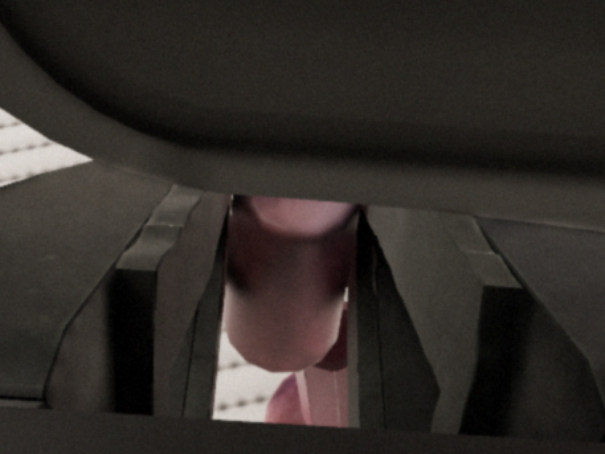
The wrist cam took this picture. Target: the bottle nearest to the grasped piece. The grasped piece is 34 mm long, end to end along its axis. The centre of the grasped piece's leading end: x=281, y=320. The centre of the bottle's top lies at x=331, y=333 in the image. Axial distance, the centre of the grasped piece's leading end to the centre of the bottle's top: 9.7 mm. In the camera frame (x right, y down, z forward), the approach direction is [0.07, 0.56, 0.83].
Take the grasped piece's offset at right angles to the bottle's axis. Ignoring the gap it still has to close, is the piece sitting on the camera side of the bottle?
Yes
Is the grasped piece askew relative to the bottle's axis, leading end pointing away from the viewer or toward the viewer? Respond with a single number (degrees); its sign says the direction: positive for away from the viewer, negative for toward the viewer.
+2
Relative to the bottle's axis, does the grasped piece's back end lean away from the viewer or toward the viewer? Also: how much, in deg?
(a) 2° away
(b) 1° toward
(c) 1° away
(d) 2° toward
d
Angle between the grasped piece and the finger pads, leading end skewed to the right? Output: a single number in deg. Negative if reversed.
0
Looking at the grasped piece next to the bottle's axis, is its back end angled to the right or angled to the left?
Right
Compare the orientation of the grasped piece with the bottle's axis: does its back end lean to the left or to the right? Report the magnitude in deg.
8° right
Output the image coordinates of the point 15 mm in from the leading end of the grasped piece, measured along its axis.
x=288, y=265
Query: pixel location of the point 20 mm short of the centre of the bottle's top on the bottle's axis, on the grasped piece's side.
x=324, y=261
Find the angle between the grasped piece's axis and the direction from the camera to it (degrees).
27
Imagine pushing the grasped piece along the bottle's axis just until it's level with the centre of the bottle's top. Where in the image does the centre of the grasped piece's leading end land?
x=287, y=353
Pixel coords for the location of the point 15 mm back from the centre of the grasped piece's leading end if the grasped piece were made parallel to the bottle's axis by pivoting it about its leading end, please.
x=270, y=263
